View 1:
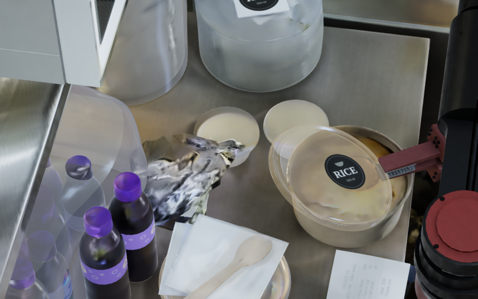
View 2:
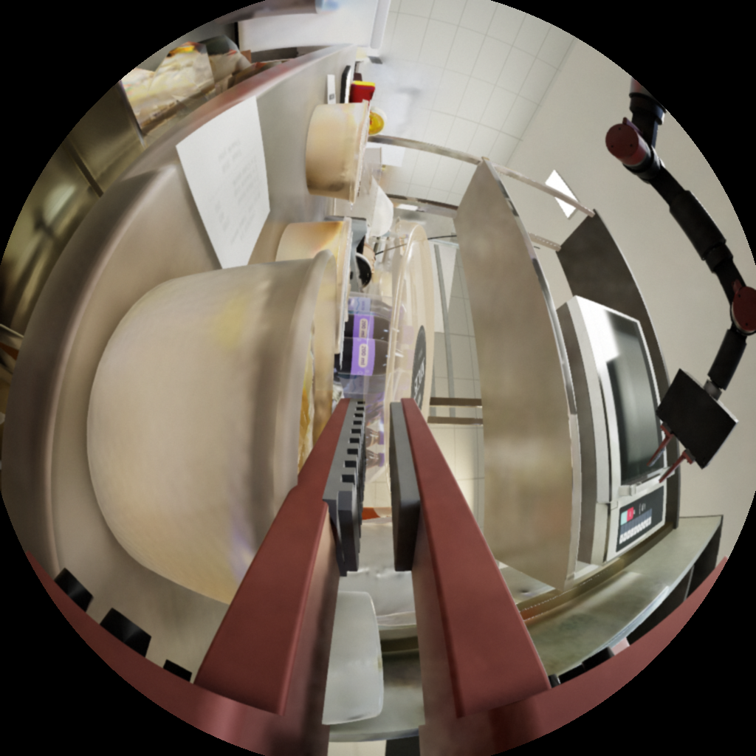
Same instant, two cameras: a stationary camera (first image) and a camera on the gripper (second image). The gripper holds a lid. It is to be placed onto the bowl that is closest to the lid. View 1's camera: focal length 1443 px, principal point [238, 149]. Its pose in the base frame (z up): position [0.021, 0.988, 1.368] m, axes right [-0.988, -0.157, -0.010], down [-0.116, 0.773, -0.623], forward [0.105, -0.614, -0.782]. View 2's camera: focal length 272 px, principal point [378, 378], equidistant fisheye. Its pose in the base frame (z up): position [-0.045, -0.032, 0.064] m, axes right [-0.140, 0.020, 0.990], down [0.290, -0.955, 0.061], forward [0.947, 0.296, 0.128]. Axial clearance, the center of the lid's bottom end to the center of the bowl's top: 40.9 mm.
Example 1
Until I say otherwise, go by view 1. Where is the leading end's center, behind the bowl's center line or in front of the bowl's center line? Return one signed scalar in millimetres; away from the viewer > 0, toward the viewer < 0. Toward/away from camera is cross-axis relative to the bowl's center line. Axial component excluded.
-38.7
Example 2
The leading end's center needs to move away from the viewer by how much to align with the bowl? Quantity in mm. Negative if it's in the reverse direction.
38.7
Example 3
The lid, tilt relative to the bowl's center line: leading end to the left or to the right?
left
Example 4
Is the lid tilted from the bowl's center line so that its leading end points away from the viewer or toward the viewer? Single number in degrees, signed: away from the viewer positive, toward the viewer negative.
-7
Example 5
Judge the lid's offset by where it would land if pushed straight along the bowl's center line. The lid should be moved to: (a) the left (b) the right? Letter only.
b
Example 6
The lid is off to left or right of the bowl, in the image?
Left
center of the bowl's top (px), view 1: [349, 173]
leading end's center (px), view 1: [330, 177]
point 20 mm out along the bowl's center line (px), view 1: [350, 162]
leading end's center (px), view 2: [410, 370]
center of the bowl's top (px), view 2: [324, 441]
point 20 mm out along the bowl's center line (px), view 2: [373, 444]
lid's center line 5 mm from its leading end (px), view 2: [419, 370]
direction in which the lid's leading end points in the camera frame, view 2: [-0.96, -0.08, 0.27]
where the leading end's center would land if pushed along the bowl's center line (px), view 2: [331, 364]
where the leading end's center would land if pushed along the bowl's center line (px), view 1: [329, 199]
